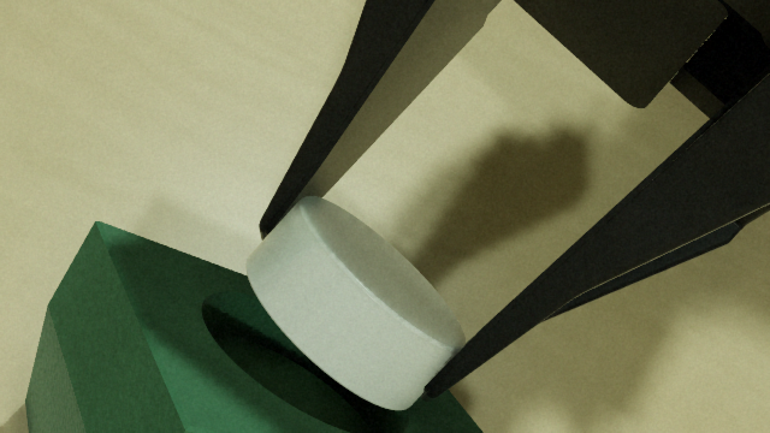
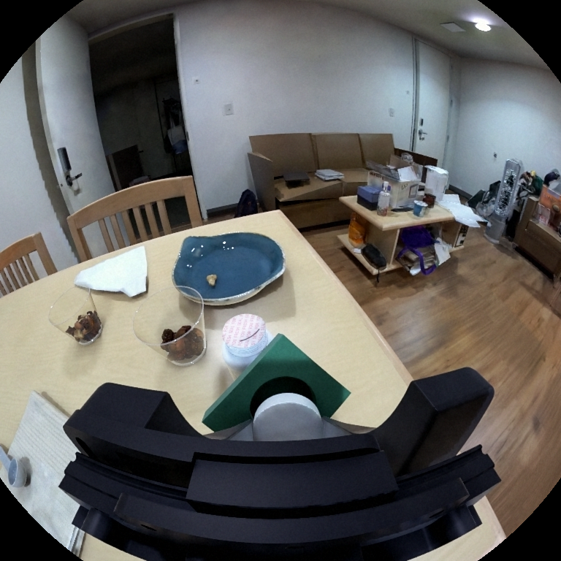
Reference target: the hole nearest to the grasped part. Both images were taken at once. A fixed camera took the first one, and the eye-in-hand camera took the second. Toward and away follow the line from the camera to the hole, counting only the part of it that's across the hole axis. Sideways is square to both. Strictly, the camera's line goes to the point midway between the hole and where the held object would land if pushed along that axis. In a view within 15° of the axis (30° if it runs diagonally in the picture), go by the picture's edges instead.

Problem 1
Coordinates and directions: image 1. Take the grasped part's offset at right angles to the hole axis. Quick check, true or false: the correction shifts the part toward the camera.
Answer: True
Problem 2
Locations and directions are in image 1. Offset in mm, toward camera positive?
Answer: -9 mm
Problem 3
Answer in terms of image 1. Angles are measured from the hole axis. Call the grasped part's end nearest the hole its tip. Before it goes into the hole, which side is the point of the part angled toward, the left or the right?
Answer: It's angled toward the left.
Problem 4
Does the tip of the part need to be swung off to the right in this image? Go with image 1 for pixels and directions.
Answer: Yes.
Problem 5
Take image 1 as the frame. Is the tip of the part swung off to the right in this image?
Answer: No.
